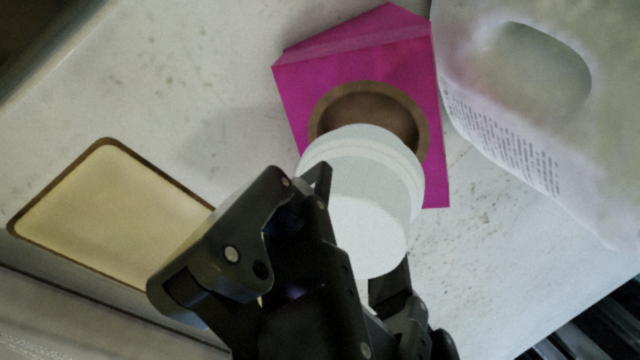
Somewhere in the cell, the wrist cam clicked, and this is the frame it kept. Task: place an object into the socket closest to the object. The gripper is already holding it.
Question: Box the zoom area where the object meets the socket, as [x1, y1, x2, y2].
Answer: [270, 20, 550, 300]
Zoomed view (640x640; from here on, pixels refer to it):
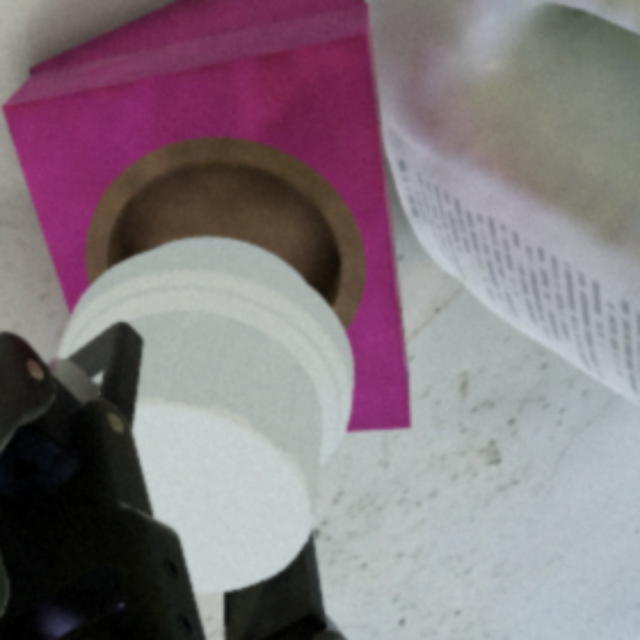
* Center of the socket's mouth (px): (220, 271)
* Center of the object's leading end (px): (213, 331)
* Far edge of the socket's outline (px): (195, 363)
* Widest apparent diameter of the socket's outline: 235 px
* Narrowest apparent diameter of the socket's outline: 204 px
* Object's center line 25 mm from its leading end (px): (200, 390)
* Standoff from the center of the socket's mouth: 2.3 mm
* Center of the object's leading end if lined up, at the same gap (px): (219, 276)
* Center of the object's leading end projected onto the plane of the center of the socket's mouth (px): (215, 326)

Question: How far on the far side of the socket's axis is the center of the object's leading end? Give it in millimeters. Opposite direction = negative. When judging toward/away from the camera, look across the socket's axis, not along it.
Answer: +16.8

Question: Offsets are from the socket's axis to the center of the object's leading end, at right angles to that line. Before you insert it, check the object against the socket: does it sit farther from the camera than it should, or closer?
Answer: Farther

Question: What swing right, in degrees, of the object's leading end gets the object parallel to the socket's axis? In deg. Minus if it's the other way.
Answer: +1.5
